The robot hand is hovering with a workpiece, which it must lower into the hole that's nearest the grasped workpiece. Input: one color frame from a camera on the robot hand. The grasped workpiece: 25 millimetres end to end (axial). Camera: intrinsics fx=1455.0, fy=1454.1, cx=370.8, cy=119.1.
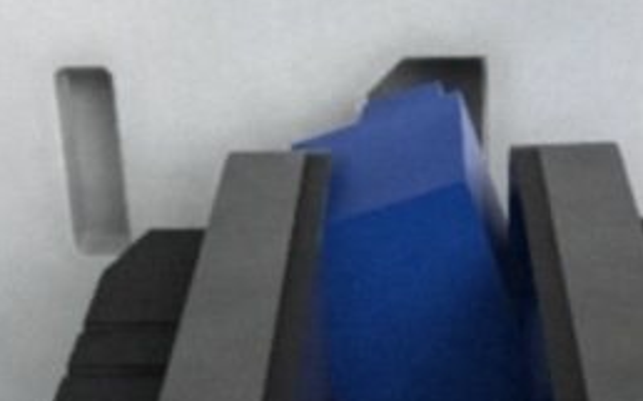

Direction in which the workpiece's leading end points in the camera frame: [0.03, -0.36, 0.93]
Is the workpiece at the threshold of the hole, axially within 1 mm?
No
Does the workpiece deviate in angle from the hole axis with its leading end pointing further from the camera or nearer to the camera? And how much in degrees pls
Further, 1°
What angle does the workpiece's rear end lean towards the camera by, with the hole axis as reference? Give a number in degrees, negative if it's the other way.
+1
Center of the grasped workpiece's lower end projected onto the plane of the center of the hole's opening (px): (424, 166)
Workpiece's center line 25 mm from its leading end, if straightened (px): (419, 361)
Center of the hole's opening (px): (423, 168)
